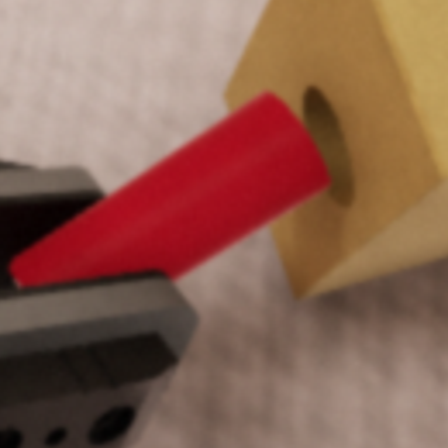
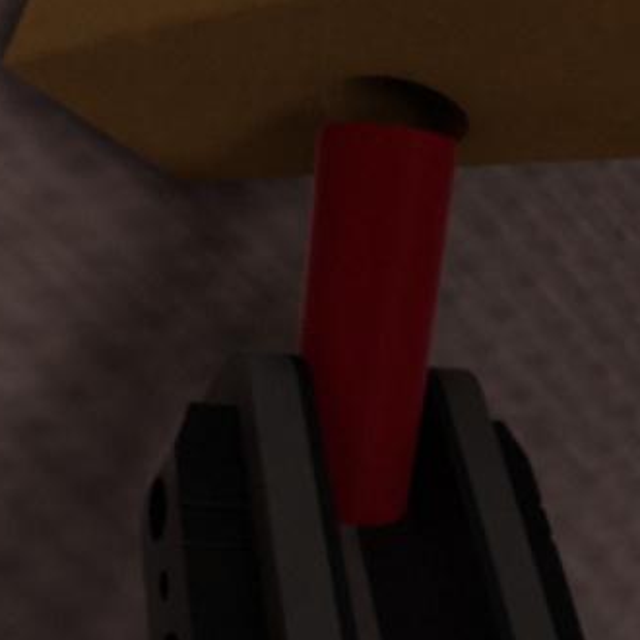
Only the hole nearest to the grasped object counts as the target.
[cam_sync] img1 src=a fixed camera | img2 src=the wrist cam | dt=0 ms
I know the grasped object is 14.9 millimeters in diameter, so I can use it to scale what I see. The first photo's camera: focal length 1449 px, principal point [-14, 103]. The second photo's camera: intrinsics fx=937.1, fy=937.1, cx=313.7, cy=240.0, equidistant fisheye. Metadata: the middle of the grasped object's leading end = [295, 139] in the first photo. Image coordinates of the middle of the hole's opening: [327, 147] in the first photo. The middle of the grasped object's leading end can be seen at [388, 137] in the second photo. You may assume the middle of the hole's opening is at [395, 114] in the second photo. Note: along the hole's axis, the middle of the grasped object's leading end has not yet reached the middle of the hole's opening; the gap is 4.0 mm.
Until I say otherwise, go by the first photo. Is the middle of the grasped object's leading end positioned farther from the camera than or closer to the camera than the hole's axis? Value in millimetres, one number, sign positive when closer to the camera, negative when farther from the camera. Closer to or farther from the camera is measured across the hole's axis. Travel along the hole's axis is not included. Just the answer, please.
1
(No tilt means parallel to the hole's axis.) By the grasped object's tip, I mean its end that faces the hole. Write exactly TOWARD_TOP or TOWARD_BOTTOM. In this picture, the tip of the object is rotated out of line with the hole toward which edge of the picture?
TOWARD_TOP
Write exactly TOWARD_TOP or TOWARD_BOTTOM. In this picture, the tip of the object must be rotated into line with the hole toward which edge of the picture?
TOWARD_BOTTOM
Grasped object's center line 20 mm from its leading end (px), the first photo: [166, 222]
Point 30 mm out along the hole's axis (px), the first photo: [107, 209]
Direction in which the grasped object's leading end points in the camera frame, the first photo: [0.84, -0.53, 0.08]
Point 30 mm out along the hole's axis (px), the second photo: [334, 376]
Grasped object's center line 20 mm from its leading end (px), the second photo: [366, 324]
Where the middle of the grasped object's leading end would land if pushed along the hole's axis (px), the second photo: [395, 104]
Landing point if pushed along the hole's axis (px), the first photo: [324, 130]
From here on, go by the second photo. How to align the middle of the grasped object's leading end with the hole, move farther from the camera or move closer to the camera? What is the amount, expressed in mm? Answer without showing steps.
2 mm farther
